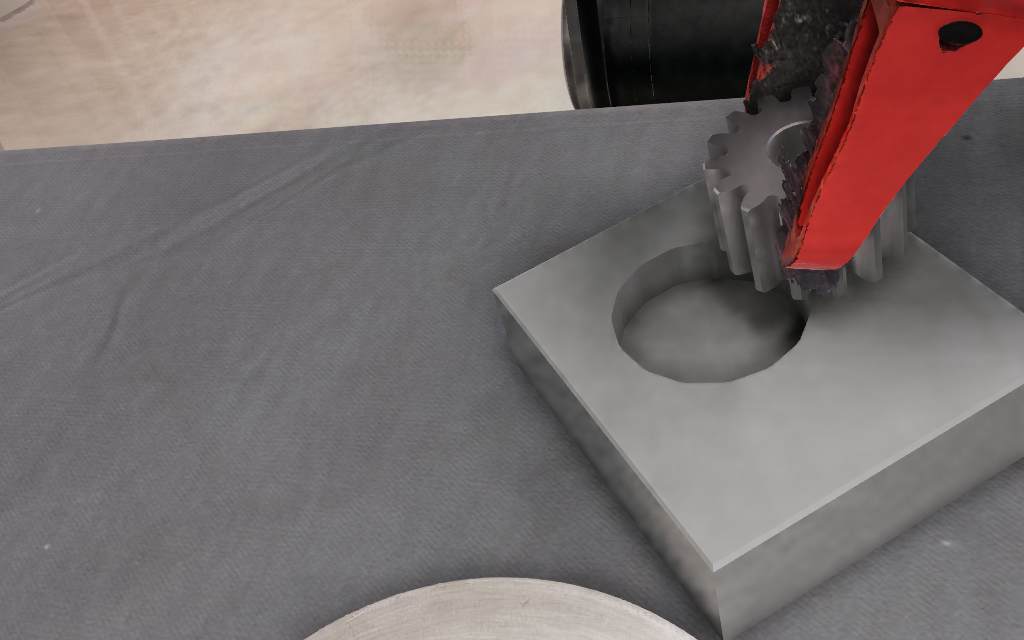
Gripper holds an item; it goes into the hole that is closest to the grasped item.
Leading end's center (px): (814, 230)
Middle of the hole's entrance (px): (708, 308)
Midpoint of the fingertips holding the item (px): (792, 200)
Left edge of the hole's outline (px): (611, 313)
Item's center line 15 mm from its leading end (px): (808, 181)
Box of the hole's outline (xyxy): [611, 241, 808, 382]
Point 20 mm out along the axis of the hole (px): (701, 243)
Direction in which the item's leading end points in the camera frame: [0.30, 0.64, 0.71]
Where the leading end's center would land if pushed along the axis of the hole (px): (814, 247)
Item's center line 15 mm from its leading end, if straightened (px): (814, 179)
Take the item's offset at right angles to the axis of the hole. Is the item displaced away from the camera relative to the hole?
Yes
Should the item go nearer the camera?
Yes
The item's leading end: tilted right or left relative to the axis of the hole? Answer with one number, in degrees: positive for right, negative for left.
5
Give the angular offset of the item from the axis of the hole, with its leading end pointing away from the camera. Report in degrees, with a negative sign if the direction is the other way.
2
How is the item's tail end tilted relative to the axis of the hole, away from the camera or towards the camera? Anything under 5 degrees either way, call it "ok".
ok
